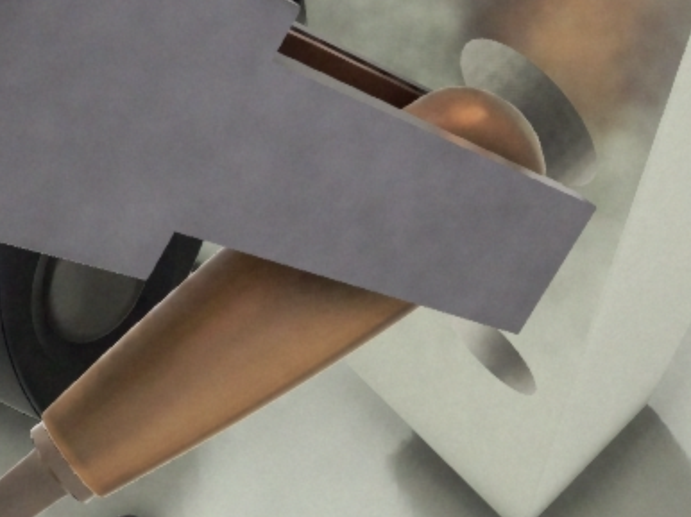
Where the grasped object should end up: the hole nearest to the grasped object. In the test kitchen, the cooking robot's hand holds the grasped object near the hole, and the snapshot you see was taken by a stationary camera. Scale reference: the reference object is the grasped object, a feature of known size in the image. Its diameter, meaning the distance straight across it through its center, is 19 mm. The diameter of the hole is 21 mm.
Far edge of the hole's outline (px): (499, 138)
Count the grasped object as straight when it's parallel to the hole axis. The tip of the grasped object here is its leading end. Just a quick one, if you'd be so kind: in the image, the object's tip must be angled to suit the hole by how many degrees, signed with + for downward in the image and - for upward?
-5°
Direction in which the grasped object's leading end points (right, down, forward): [0.79, -0.58, 0.22]
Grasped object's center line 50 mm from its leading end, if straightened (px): (184, 425)
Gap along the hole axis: 1 mm
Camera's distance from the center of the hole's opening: 15.1 cm
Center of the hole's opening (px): (526, 113)
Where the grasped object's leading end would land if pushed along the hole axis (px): (530, 117)
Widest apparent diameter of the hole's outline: 185 px
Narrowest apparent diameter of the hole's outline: 77 px
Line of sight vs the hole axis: 66 degrees
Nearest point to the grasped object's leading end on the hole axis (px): (519, 120)
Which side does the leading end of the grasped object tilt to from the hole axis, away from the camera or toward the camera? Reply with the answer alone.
Toward
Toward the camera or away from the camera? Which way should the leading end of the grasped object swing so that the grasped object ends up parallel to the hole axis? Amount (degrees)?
Away, 6 degrees
